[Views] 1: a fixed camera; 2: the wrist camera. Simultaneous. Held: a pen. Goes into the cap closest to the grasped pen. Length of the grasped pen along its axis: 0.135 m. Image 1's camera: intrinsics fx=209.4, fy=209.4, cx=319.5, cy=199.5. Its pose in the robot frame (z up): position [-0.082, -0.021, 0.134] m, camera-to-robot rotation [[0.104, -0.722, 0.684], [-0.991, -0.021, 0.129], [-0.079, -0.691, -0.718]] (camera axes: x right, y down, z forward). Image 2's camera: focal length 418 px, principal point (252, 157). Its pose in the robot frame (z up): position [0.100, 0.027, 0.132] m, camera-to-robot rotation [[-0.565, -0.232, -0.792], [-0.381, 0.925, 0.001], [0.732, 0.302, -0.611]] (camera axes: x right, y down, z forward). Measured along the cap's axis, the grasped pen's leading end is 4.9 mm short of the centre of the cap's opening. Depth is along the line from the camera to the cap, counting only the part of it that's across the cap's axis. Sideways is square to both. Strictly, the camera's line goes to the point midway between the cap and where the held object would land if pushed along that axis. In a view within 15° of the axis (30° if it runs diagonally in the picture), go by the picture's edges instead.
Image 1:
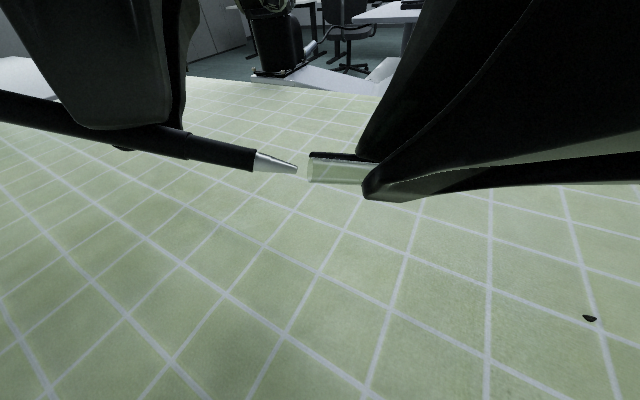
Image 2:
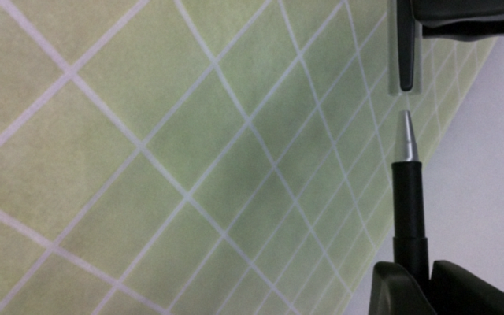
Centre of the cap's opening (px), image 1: (309, 170)
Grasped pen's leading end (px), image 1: (296, 170)
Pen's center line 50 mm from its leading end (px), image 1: (143, 136)
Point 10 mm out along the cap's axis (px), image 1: (283, 168)
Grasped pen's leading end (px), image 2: (403, 111)
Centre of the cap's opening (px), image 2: (404, 94)
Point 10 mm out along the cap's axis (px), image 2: (405, 128)
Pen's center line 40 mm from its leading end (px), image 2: (410, 248)
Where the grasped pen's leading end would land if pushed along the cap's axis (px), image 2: (403, 94)
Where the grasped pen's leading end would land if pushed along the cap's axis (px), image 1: (309, 171)
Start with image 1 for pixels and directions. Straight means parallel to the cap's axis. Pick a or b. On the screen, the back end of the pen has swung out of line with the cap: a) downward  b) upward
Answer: b
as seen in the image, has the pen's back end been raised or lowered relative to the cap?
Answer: it's been raised.
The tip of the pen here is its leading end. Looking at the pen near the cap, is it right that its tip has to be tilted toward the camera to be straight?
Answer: No
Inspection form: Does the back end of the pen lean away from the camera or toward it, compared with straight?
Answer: The back end leans 3.1° away from the camera.
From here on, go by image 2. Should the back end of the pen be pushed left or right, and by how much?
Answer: Left, 2.0°
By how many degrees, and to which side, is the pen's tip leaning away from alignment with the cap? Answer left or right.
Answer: 2.0 degrees, left
